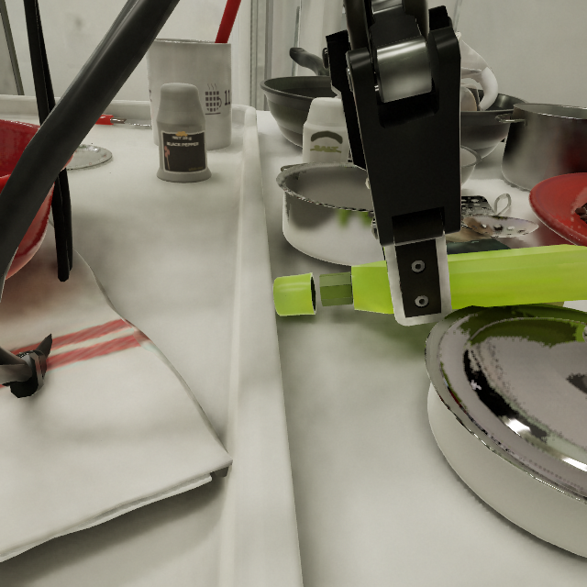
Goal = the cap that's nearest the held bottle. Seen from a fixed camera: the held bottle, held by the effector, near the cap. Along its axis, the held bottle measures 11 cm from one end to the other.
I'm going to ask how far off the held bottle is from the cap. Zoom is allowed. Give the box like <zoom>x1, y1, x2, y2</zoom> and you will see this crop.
<zoom>280, 230, 390, 340</zoom>
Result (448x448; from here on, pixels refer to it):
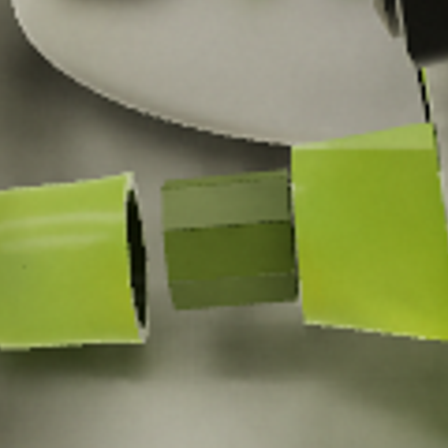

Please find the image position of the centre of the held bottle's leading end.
[169, 245]

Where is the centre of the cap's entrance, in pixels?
[137, 258]

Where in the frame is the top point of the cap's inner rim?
[130, 186]

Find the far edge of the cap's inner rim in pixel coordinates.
[145, 257]

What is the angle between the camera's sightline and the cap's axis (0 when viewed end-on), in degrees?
83°

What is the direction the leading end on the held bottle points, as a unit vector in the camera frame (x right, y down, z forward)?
[-0.98, 0.08, 0.16]

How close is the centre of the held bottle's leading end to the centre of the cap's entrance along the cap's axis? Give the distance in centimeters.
0.43 cm

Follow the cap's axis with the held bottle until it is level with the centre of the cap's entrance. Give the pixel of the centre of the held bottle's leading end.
[131, 248]

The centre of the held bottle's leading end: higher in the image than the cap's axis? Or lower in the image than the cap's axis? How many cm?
higher, 0.11 cm

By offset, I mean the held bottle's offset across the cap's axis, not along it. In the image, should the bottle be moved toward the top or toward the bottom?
Bottom

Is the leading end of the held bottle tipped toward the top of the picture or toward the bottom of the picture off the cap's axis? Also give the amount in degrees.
0°

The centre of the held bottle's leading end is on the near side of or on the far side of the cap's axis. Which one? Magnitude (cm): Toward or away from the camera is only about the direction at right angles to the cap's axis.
Unclear from this view: probably between 1.00 cm to the near side and 0.50 cm to the far side. A closer look or another angle would help.

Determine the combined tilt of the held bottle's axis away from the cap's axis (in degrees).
0°
